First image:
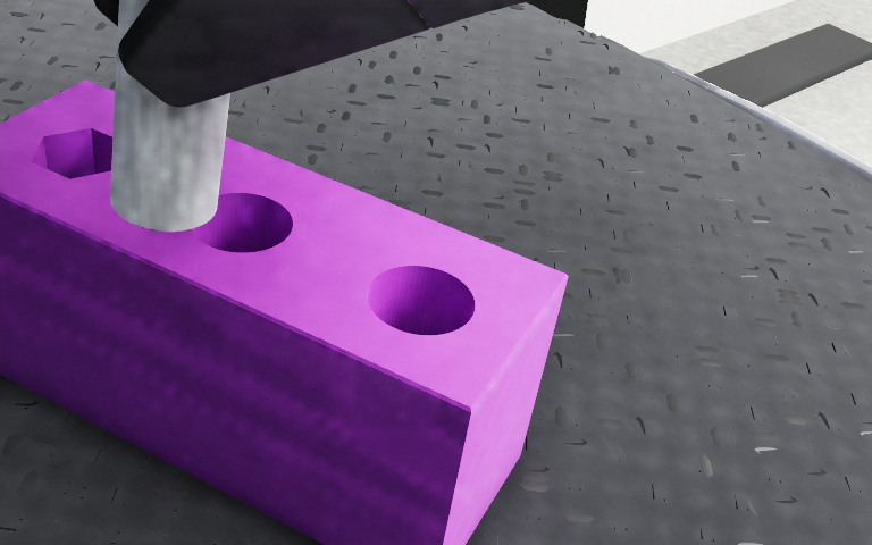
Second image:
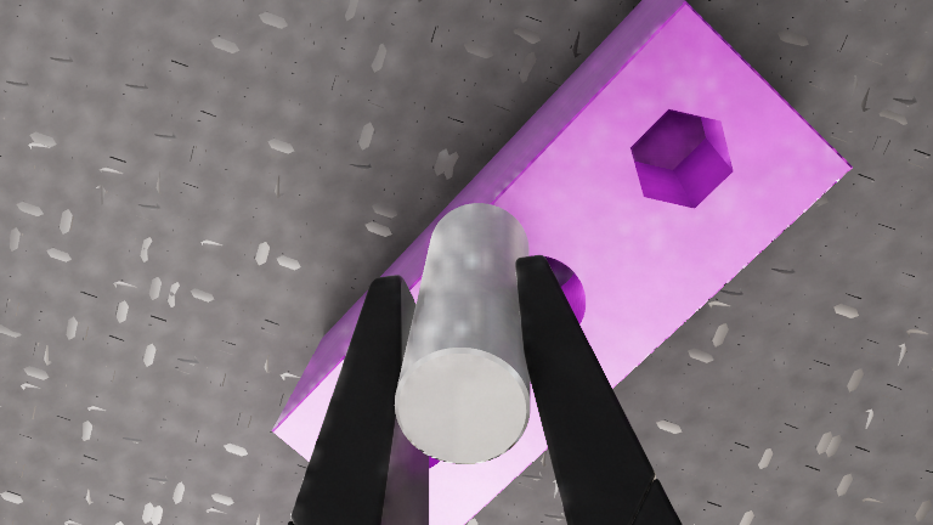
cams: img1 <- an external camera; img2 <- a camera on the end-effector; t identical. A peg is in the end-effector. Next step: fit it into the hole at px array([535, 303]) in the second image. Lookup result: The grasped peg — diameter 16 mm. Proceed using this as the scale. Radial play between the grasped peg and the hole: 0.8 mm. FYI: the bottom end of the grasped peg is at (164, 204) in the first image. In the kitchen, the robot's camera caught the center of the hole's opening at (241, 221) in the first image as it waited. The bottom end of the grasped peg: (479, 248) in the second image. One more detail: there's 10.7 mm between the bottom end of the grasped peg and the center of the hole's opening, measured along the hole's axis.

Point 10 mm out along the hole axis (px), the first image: (242, 172)
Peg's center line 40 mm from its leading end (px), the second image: (466, 371)
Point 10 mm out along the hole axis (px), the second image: (535, 324)
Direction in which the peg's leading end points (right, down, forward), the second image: [0.05, -0.40, 0.92]
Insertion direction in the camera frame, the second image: [0.07, -0.31, 0.95]
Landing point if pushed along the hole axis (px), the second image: (483, 230)
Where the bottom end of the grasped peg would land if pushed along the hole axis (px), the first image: (166, 259)
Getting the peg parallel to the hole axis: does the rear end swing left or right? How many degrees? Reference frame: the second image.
Left, 1 deg
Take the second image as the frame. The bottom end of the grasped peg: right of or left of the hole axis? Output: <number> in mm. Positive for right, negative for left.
-10.3
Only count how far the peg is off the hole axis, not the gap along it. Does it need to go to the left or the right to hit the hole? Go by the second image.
right
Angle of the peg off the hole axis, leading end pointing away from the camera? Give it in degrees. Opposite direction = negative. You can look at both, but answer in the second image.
-5
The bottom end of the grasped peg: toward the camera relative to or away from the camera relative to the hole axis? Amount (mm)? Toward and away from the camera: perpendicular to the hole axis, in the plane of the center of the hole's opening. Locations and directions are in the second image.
Toward, 12.4 mm
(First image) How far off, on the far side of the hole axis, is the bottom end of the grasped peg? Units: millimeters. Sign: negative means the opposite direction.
-10.4
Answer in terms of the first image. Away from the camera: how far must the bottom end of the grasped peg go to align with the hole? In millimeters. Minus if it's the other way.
10.4
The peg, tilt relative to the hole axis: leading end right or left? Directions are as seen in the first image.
Left
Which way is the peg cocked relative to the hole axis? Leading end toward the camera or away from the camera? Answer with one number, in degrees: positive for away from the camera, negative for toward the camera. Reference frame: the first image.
-1
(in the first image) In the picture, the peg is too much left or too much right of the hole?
Too much left
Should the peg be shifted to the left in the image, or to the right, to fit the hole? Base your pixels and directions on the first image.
It should be shifted to the right.
